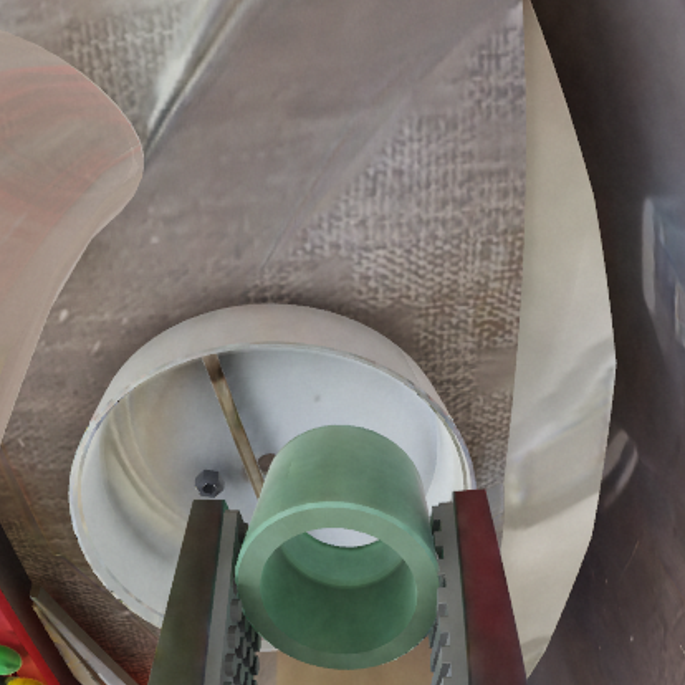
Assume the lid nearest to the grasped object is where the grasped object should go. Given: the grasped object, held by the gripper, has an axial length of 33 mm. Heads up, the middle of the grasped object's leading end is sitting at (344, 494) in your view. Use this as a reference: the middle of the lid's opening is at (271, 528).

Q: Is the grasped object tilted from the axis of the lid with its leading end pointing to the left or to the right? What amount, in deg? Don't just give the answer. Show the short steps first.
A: Leading end at (344, 494)
30 mm back along its center line: (338, 586)
If it were straight, that would be at (364, 622)
The difference has a component of 24.7 px to the left
At about 7.13 px/mm, that's 24.7 / 7.13 = 3.5 mm
Its rear end leans asin(3.5 / 30) = 7° that way, so its leading end points to the right
So: 7 degrees right
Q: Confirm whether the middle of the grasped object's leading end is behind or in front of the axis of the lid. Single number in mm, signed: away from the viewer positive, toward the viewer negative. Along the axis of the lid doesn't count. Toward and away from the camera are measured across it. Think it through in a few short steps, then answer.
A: Leading end at (344, 494), lid at (271, 528)
Gap along the axis ≈ 19.8 mm
Pushed straight in, it lands at (335, 433)
Its miss has a component of 89.8 px toward the viewer
Scale that way ≈ 3.59 px/mm
Offset = 89.8 / 3.59 = 25.0 mm
So: -25.0
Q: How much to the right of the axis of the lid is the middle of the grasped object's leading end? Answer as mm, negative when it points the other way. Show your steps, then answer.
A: Leading end at (344, 494), lid at (271, 528)
Gap along the axis ≈ 19.8 mm
Pushed straight in, it lands at (335, 433)
Its miss has a component of 69.8 px to the right
Scale that way ≈ 4.65 px/mm
Offset = 69.8 / 4.65 = 15.0 mm
So: +15.0
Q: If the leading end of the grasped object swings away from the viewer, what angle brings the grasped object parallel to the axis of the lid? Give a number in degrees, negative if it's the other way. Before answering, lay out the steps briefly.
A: Leading end at (344, 494)
30 mm back along its center line: (338, 586)
If it were straight, that would be at (364, 622)
The difference has a component of 33.0 px toward the viewer
At about 4.47 px/mm, that's 33.0 / 4.47 = 7.4 mm
Its rear end leans asin(7.4 / 30) = 14° that way, so its leading end points away from the viewer
So: -14
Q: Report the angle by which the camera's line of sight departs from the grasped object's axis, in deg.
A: 26
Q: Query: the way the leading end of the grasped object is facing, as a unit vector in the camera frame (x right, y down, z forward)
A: [0.10, -0.15, 0.98]
